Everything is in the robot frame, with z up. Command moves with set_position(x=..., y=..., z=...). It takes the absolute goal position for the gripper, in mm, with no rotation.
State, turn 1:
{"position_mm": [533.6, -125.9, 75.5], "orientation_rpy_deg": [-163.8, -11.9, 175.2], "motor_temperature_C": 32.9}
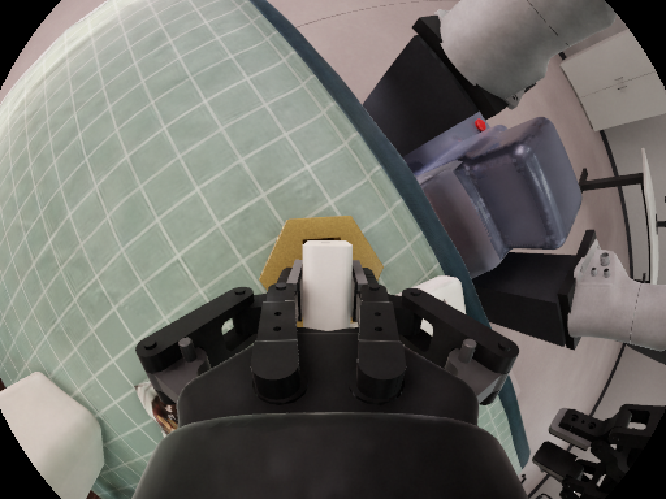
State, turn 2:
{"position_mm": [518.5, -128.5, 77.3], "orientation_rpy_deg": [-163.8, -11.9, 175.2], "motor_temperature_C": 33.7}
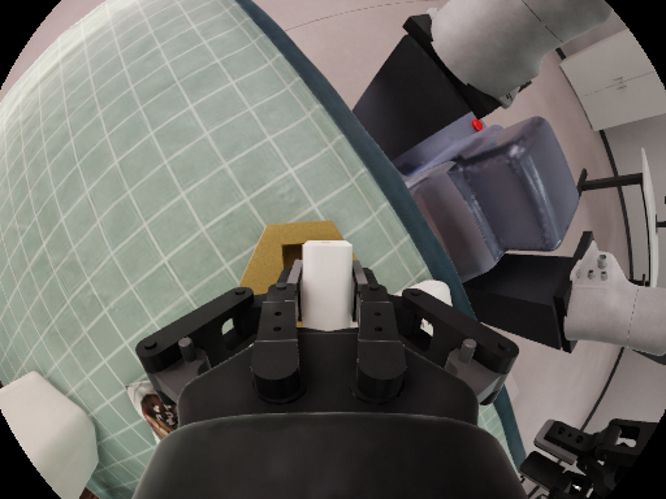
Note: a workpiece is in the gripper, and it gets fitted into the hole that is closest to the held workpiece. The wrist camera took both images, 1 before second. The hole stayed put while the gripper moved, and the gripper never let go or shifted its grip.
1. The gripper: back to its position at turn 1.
set_position(x=533.6, y=-125.9, z=75.5)
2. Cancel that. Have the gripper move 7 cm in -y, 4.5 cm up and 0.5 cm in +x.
set_position(x=523.5, y=-198.5, z=122.3)
